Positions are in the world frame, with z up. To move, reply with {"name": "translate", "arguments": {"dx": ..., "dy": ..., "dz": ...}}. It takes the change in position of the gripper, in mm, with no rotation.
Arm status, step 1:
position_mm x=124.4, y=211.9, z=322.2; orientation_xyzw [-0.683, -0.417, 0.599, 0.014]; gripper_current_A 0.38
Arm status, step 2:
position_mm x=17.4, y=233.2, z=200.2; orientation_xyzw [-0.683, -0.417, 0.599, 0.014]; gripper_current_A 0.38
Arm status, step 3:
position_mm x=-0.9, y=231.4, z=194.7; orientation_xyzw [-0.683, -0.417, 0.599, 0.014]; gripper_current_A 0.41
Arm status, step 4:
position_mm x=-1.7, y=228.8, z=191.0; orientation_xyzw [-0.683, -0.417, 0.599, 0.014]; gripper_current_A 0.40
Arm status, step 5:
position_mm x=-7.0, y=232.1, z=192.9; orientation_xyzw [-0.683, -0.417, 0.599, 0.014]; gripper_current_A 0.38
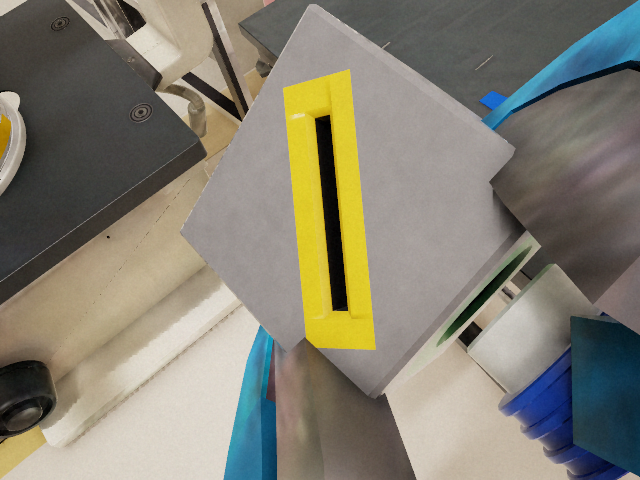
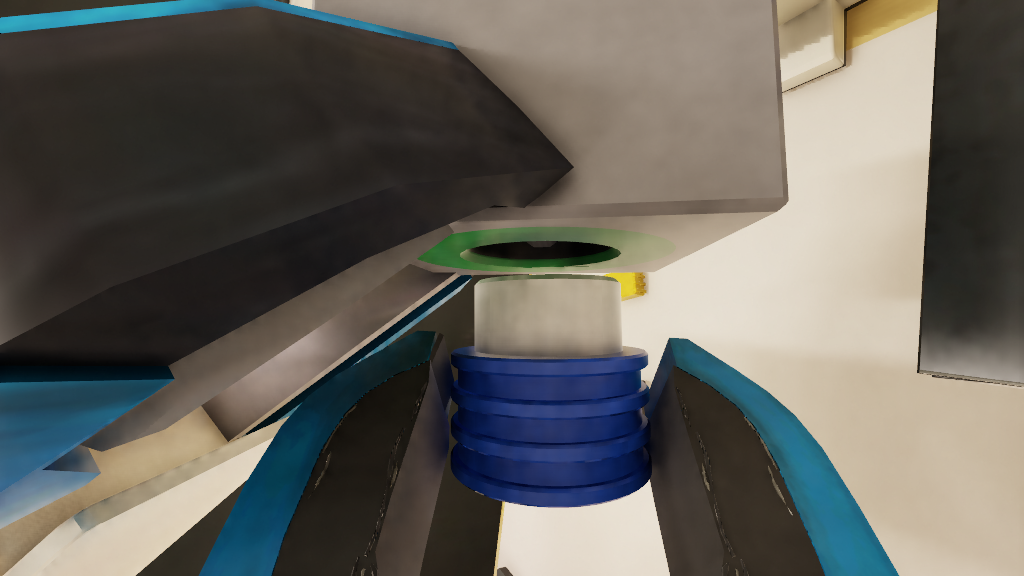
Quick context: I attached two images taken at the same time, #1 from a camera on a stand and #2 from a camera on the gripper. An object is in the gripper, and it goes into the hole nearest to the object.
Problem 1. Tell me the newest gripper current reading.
0.38 A
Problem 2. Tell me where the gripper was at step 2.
x=17.4, y=233.2, z=200.2
